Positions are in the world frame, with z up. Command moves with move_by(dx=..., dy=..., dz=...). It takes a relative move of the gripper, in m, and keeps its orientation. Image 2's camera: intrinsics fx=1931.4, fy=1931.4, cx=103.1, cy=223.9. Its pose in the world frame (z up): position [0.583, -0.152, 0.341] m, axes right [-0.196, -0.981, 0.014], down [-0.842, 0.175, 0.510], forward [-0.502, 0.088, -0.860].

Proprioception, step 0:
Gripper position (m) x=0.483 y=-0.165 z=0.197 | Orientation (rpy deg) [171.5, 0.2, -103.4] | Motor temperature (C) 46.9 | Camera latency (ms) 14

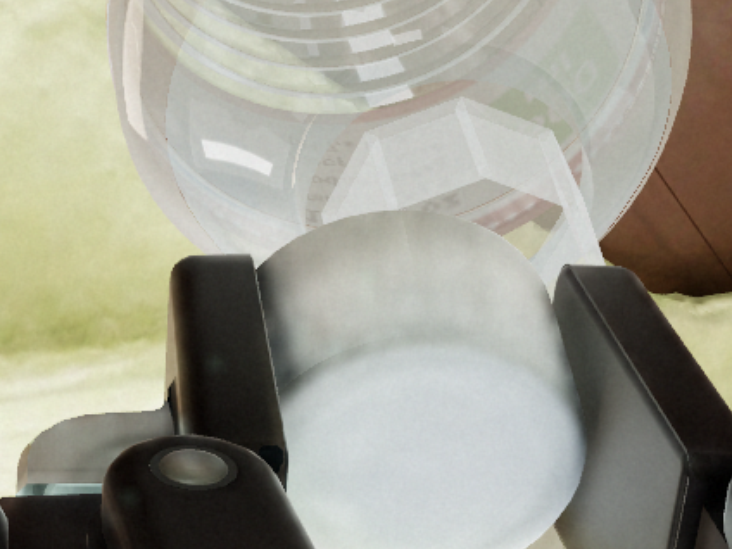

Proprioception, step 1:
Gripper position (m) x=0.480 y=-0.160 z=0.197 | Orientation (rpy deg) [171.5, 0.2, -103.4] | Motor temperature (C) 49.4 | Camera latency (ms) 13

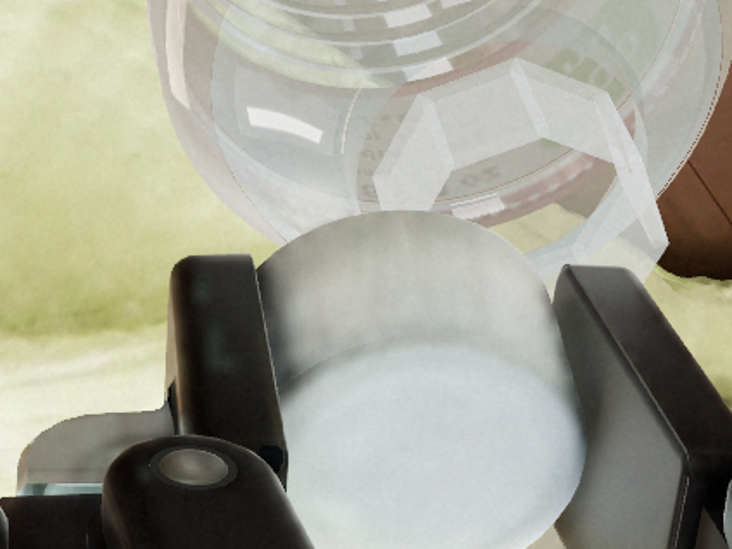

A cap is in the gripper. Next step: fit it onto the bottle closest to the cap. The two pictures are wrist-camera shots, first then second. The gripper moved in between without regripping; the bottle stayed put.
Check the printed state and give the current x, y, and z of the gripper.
x=0.480 y=-0.160 z=0.197
